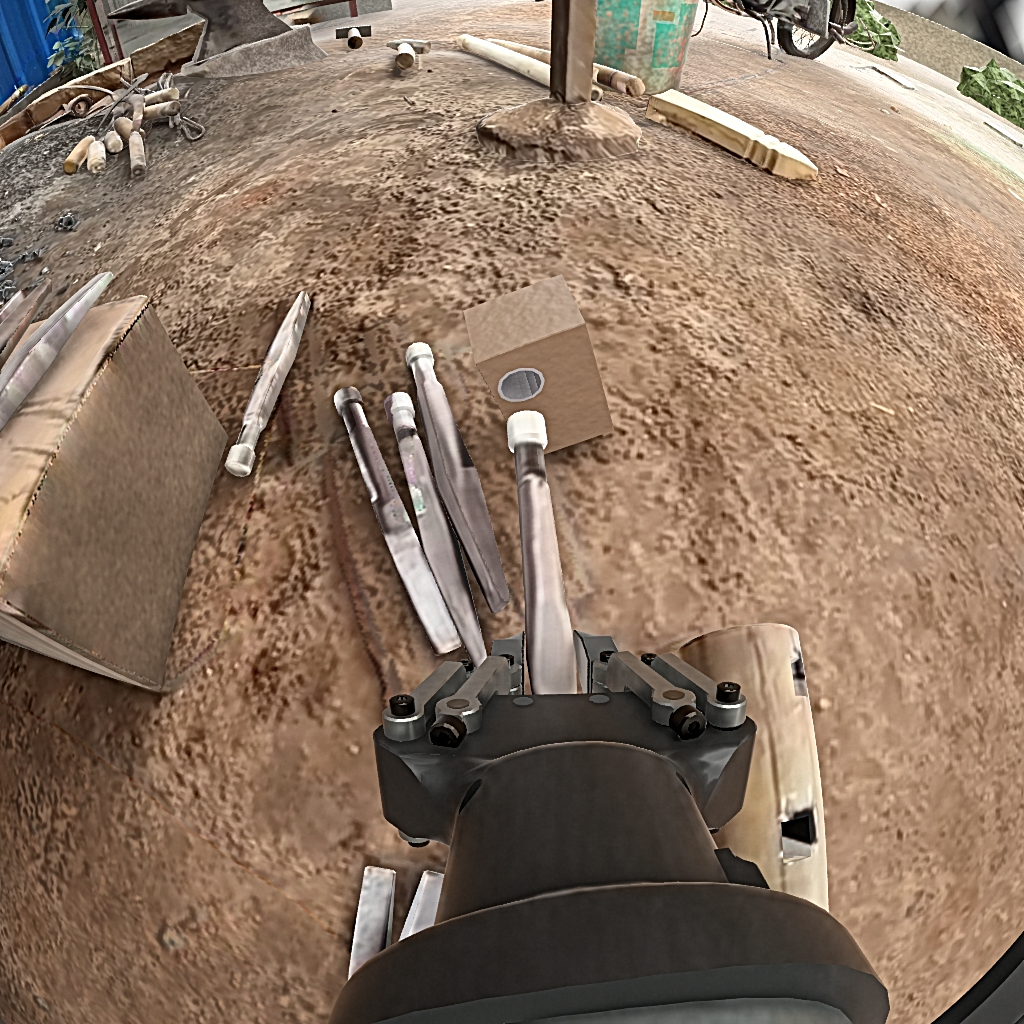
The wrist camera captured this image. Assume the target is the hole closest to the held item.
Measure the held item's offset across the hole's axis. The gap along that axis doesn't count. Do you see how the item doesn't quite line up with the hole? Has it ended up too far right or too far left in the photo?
It's ended up too far left.
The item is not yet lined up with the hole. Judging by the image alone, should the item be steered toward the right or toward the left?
Toward the right
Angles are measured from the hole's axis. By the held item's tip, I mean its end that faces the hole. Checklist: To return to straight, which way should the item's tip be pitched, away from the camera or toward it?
The tip should be pitched 2° away from the camera.
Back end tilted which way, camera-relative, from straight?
Away from the camera.
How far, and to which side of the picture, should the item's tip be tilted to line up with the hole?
8° to the left
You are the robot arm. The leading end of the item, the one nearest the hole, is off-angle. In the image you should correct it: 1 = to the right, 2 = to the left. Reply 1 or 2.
2
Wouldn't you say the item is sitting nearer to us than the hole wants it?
No
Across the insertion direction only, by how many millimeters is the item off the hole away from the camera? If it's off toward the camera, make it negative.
+6 mm
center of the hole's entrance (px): x=521, y=385
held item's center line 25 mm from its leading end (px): x=529, y=458
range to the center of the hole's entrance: 29.3 cm
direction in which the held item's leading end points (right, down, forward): [-0.07, -0.88, 0.48]
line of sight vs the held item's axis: 52°
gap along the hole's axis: 20 mm
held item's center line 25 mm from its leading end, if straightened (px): x=535, y=456
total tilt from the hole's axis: 8°
